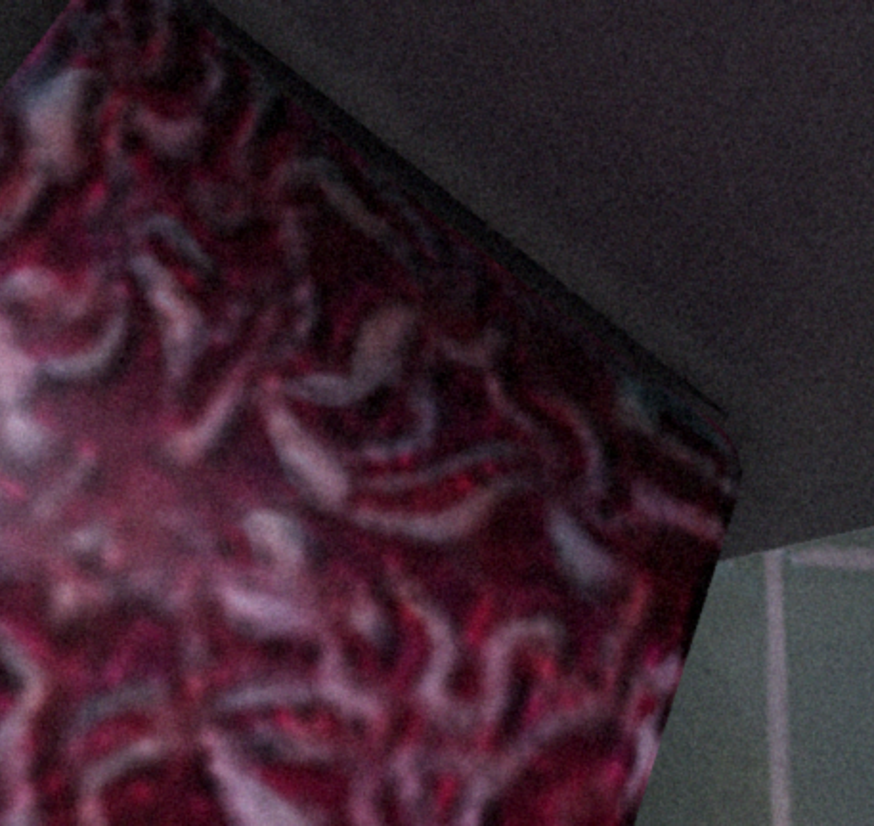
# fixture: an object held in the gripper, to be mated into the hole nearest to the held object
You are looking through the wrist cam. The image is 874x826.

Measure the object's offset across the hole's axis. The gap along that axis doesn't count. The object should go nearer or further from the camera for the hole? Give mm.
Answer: Further, 1.7 mm.
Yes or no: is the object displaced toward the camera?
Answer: Yes
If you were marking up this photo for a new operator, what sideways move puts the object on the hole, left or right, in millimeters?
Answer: Left, 2.4 mm
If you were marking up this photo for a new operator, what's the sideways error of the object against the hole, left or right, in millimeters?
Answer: Right, 2.4 mm
